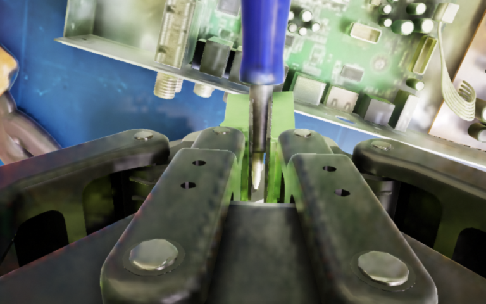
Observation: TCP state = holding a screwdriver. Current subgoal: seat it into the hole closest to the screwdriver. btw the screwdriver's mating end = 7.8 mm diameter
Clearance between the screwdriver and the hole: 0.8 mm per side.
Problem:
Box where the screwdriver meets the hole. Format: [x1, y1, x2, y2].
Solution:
[190, 100, 320, 230]
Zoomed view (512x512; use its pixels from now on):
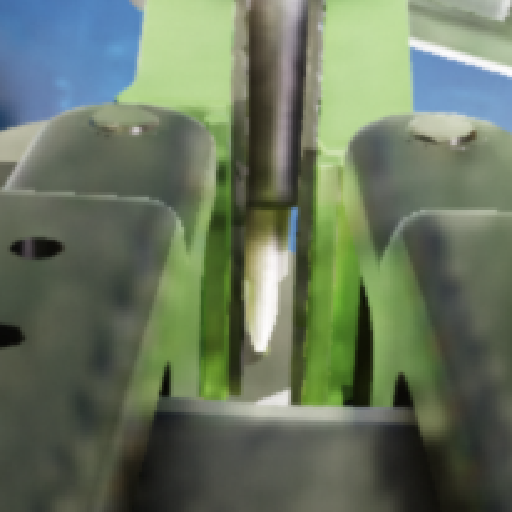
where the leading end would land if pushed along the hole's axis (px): (257, 398)
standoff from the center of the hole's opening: 5.0 mm
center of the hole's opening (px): (222, 346)
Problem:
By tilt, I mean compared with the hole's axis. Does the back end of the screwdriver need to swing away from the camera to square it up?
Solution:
No
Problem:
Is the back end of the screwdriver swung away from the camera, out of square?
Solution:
Yes
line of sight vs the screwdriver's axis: 72°
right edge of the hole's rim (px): (269, 349)
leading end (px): (259, 349)
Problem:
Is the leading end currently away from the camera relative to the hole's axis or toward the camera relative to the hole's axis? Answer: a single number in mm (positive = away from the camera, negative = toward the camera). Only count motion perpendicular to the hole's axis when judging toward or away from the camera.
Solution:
-10.9
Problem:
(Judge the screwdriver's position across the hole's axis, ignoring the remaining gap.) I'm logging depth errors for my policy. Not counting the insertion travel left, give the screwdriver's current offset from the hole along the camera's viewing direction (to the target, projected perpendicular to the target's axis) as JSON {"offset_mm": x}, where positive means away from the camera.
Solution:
{"offset_mm": -10.9}
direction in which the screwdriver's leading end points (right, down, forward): [-0.04, 0.97, 0.22]
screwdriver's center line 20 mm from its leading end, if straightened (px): (270, 143)
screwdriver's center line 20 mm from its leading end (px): (270, 136)
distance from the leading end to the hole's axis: 11.5 mm
